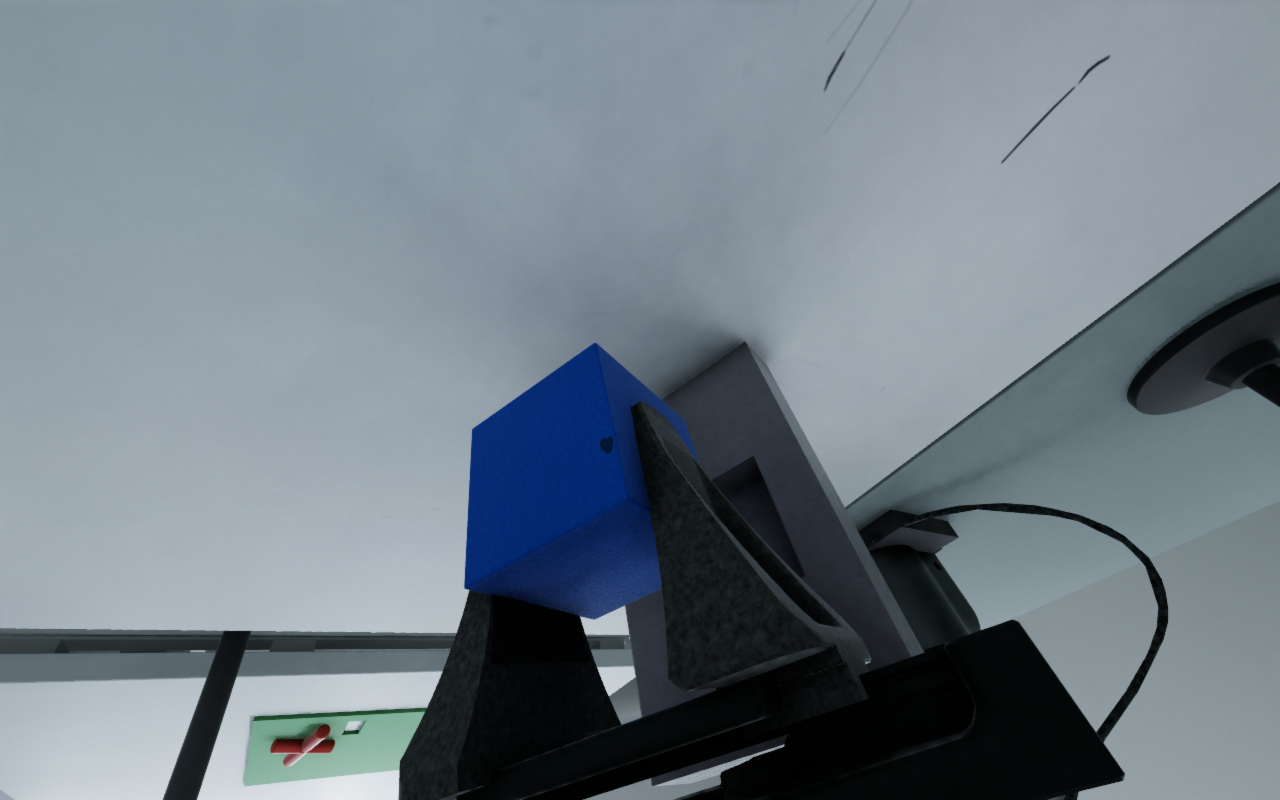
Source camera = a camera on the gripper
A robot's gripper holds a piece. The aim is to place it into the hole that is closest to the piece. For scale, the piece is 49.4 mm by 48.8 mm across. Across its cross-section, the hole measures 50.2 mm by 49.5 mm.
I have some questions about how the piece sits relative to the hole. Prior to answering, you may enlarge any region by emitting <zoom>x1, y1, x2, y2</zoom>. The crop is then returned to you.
<zoom>390, 260, 930, 800</zoom>
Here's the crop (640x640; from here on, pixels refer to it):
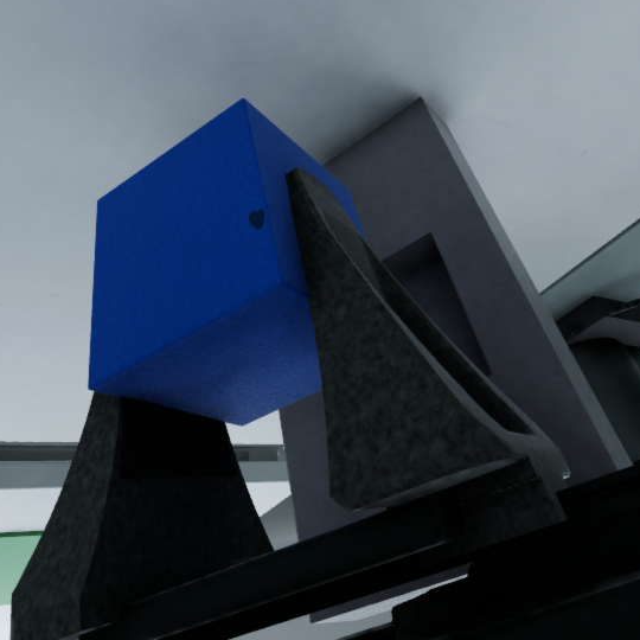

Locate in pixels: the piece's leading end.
(300,302)

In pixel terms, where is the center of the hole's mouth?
(392,330)

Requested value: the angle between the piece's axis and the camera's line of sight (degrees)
39.1°

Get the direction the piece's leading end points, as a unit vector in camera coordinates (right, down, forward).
[0.56, 0.47, 0.68]

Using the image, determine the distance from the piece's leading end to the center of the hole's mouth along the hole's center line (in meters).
0.0436 m

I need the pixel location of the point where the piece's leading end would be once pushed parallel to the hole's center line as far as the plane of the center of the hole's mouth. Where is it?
(384,344)

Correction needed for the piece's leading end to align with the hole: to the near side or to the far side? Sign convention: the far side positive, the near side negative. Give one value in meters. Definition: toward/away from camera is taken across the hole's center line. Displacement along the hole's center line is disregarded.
-0.0006

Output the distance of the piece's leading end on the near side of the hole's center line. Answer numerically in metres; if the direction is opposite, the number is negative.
-0.0006

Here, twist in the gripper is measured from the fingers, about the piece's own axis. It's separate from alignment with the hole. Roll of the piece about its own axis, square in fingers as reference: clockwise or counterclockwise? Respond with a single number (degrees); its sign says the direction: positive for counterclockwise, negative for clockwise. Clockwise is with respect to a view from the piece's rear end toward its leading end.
-0.3

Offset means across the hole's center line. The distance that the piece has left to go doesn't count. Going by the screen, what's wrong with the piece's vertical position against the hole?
It's low

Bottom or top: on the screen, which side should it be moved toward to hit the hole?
top

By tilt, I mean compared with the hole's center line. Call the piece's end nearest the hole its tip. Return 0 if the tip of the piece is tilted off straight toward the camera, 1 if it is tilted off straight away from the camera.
1
